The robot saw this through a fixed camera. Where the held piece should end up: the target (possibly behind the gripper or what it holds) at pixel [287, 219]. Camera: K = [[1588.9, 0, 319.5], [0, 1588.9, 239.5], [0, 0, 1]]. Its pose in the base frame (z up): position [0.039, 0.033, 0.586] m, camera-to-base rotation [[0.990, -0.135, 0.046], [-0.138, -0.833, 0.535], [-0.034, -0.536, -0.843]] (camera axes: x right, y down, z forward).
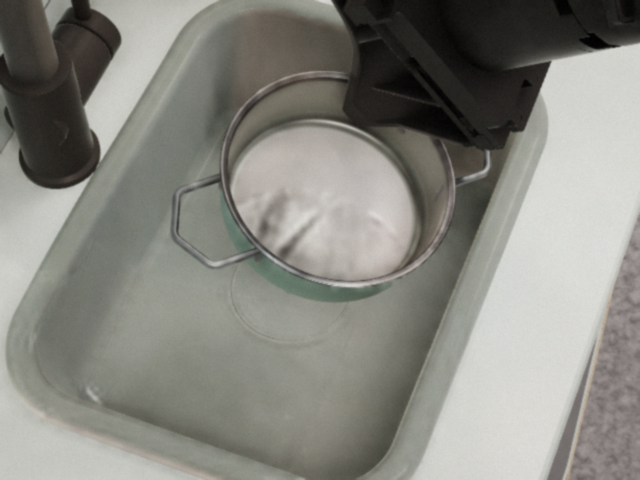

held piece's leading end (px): (323, 208)
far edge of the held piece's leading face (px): (319, 120)
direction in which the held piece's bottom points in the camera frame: [-0.22, 0.43, 0.88]
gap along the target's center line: 23 mm
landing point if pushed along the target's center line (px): (325, 237)
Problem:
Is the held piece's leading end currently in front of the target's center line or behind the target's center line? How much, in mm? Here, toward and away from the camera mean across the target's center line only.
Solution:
in front, 11 mm
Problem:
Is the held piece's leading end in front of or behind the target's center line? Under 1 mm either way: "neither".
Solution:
in front
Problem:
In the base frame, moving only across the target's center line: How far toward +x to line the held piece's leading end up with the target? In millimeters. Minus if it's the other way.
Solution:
-15
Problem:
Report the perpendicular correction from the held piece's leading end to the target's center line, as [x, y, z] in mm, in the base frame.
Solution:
[-15.0, 12.0, 0.0]
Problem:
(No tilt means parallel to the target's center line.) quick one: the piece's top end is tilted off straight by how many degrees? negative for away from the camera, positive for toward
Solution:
+8°
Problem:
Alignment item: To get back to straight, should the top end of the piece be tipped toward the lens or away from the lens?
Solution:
The top end should be tipped 8° away from the lens.
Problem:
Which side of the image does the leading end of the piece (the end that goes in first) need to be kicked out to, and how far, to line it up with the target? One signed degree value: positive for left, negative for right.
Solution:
-14°
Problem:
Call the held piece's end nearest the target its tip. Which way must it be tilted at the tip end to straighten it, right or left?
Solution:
right
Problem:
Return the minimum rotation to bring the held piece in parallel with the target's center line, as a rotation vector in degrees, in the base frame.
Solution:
[-8, -13, 0]
